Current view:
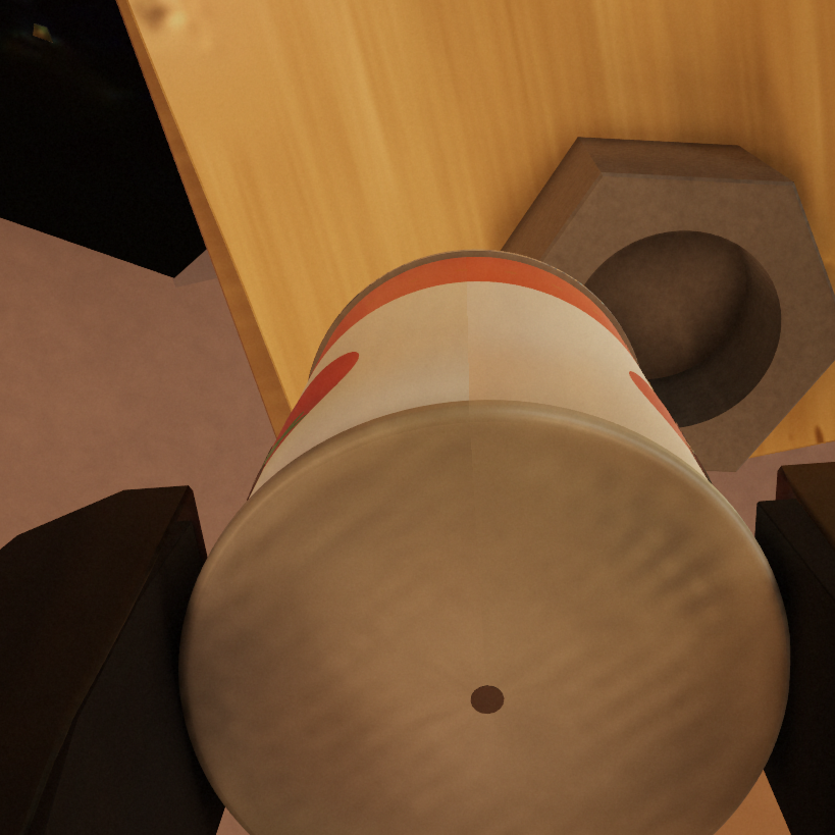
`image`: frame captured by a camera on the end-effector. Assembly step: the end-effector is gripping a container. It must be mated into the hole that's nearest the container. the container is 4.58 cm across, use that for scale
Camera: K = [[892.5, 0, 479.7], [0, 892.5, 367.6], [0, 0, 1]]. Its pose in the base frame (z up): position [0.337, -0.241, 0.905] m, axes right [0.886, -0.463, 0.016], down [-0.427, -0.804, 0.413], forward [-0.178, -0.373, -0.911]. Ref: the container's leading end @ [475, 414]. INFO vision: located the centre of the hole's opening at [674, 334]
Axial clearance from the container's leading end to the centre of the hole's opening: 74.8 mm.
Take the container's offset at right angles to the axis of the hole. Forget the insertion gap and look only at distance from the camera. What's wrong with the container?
Too close to the camera.
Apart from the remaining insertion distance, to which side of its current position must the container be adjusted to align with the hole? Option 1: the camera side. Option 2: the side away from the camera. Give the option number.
2
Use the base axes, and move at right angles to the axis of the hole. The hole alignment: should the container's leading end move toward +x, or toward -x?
+x
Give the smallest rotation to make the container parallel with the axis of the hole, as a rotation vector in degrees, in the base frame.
[5, -3, 0]
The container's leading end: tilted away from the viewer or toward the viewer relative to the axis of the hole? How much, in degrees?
6° away
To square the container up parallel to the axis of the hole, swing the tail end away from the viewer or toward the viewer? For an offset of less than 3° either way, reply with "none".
Away
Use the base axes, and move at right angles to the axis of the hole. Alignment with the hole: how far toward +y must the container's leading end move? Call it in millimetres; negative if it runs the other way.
-37.7
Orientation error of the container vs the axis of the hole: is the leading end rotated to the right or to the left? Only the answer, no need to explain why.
Left
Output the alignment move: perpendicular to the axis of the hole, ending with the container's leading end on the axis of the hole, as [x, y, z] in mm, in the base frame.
[31.0, -37.7, 0.0]
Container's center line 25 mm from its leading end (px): [478, 496]
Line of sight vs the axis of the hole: 26°
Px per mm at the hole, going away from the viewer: 4.1
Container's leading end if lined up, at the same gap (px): [783, 528]
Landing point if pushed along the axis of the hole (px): [471, 252]
